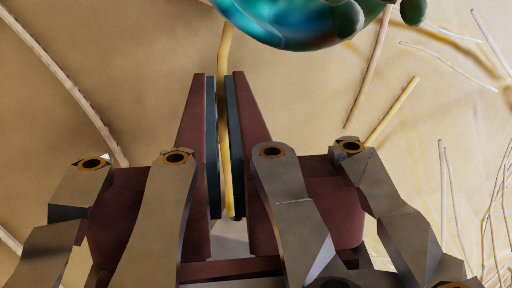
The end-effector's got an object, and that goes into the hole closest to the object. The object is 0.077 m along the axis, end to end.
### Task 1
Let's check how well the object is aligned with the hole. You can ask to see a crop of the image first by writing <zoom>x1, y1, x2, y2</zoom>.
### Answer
<zoom>180, 140, 280, 240</zoom>
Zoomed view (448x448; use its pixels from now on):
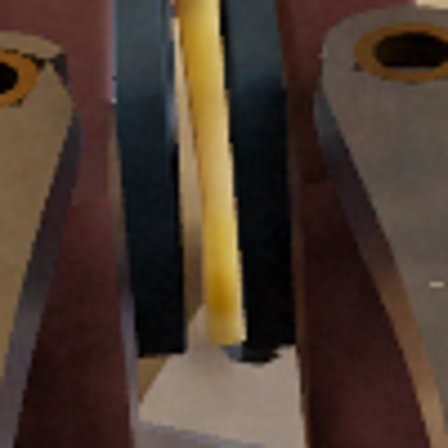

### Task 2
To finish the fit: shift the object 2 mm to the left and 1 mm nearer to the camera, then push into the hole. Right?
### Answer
Not yet. That move goes the wrong way. Tilt the object's rear end 8 degrees to the right, pivoting on its leading end. Shift the object 2 mm to the right and 1 mm nearer to the camera. Then guide it straight in.

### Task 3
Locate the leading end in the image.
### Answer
[225, 338]

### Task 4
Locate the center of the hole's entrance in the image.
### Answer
[251, 351]

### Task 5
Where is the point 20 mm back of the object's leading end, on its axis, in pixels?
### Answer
[216, 135]

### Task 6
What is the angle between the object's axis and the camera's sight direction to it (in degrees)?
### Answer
63

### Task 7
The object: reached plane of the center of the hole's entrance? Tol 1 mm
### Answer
Yes

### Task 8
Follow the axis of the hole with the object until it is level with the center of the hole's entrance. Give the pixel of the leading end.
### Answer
[225, 341]
